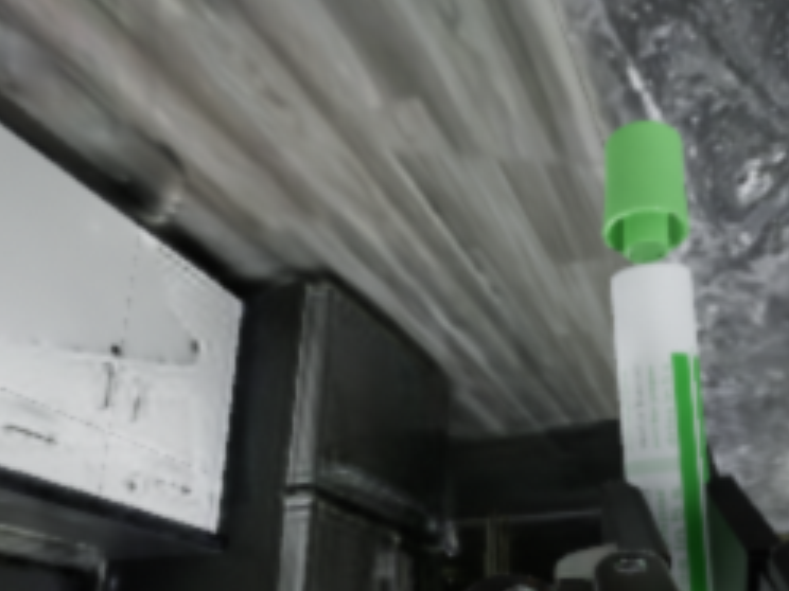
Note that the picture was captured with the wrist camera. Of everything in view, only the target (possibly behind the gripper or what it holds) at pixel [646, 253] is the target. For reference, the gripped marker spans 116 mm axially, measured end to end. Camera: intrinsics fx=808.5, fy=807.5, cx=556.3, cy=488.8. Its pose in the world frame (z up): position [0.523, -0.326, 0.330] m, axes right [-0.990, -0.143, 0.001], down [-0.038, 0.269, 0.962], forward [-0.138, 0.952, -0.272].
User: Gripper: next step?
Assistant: Swing the gripped marker's rear end 2° to the left and 13° toward the viewer, pivoting on its leading end. Then slide it straight on.
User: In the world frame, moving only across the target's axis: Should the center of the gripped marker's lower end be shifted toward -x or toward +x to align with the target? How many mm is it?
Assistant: +x, 1 mm
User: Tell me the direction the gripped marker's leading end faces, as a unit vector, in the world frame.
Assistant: [0.10, -0.20, -0.97]
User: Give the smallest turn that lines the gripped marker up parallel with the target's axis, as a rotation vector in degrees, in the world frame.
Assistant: [11, 6, 0]
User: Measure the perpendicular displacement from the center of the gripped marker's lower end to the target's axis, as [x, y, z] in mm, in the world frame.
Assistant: [0.7, 0.0, 0.0]
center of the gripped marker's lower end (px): [650, 274]
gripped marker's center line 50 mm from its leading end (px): [669, 508]
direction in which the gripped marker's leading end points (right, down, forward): [-0.07, -1.00, 0.06]
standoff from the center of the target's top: 5 mm
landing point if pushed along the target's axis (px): [649, 253]
